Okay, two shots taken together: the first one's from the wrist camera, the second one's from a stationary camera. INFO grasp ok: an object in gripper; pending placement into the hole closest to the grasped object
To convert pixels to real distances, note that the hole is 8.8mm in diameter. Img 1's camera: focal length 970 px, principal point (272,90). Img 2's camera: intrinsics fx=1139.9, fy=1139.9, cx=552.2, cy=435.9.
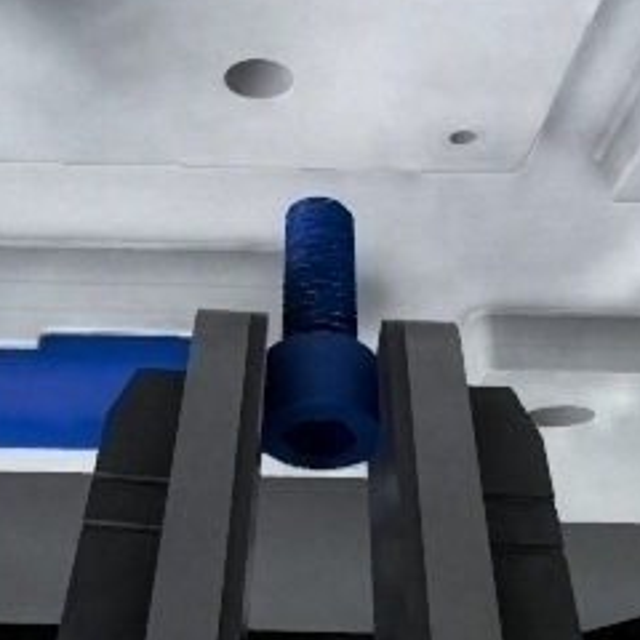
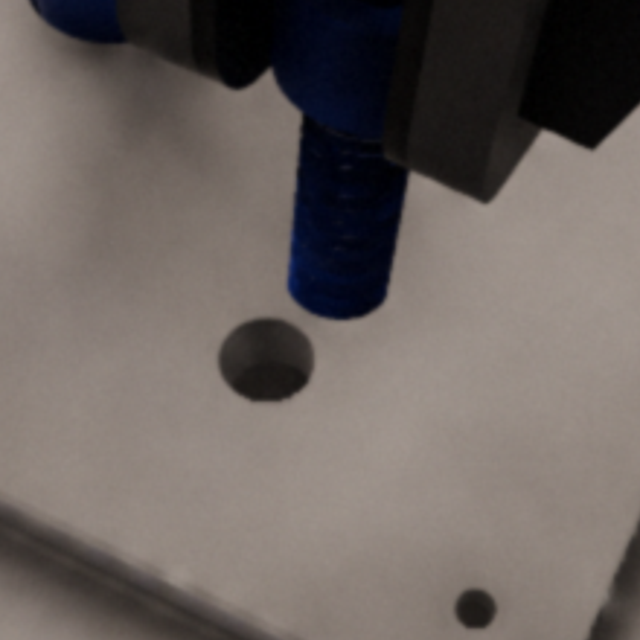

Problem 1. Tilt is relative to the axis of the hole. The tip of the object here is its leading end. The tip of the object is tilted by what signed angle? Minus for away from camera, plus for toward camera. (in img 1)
-15°
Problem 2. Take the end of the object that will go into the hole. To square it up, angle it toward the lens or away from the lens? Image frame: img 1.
Toward the lens
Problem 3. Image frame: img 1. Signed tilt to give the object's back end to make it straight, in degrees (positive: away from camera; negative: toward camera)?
+15°
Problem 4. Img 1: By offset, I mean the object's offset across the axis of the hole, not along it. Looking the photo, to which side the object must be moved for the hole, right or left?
Left
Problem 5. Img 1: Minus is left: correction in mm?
-7.5 mm
